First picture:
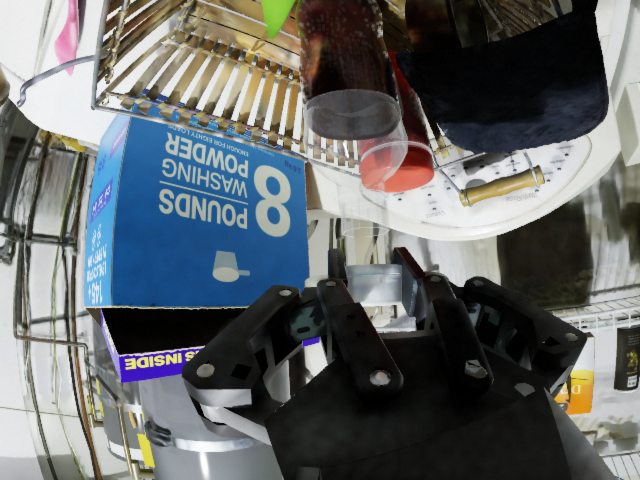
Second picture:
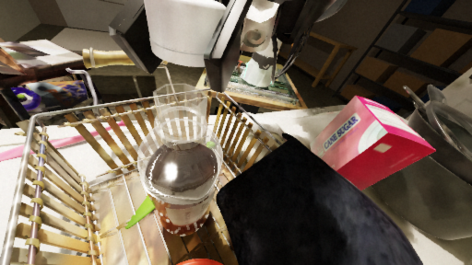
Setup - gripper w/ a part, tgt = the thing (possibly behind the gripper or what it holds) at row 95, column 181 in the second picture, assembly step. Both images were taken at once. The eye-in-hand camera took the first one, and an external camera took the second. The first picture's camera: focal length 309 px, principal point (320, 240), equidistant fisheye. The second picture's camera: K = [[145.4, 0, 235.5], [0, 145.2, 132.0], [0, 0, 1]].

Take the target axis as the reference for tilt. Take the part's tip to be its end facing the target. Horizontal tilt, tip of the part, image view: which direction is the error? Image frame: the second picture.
Right
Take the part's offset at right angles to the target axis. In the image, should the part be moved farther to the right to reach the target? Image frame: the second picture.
No
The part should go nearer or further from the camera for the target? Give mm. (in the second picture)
Nearer, 5 mm.
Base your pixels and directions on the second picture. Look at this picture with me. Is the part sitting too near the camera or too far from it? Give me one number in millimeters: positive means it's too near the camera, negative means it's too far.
-5 mm
